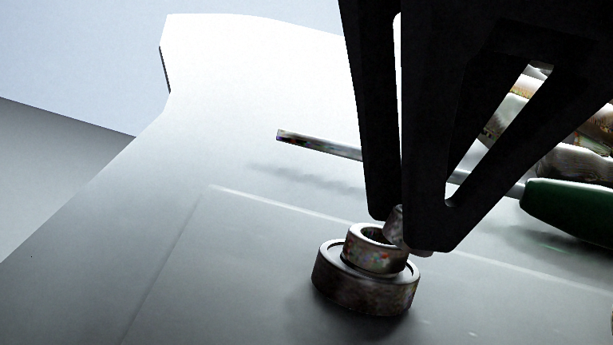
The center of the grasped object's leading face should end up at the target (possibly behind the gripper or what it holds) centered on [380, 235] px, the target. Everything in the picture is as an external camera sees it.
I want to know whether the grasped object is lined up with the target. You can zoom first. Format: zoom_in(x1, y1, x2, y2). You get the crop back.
zoom_in(300, 155, 490, 345)
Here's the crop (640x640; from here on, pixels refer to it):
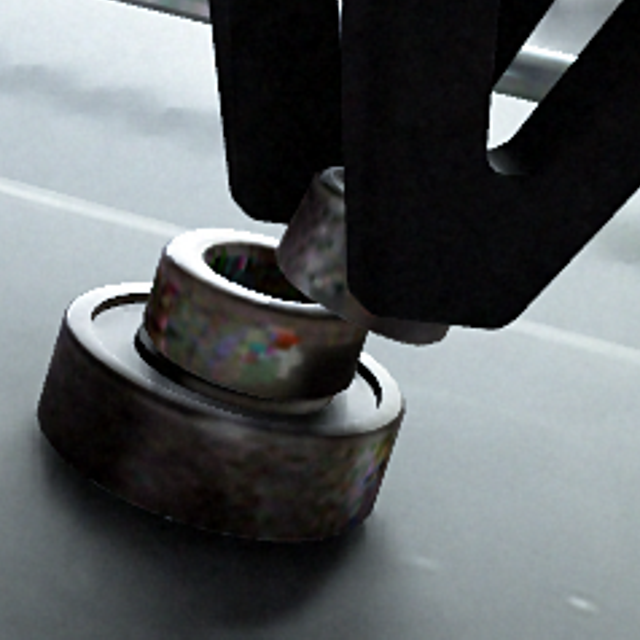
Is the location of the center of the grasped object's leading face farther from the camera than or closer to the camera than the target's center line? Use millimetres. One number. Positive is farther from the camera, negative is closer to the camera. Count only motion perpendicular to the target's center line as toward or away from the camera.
-6
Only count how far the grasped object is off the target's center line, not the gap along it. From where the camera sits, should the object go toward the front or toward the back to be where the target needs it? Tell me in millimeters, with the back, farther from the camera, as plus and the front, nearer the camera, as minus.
+6 mm
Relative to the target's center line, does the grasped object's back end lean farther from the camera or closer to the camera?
Farther
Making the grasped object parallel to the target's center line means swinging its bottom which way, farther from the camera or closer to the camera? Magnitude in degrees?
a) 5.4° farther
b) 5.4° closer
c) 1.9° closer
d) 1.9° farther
a
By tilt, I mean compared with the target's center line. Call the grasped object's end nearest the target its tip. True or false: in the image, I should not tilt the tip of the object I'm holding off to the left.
True
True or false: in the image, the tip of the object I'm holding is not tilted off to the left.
False
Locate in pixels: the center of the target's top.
(270, 272)
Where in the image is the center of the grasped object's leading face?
(355, 301)
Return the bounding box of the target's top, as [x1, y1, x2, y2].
[164, 225, 377, 320]
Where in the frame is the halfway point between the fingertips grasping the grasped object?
(364, 272)
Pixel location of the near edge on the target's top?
(257, 308)
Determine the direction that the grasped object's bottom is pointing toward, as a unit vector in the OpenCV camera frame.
[-0.43, 0.88, 0.22]
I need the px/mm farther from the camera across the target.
3.9
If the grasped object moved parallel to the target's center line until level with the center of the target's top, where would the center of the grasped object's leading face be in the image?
(349, 322)
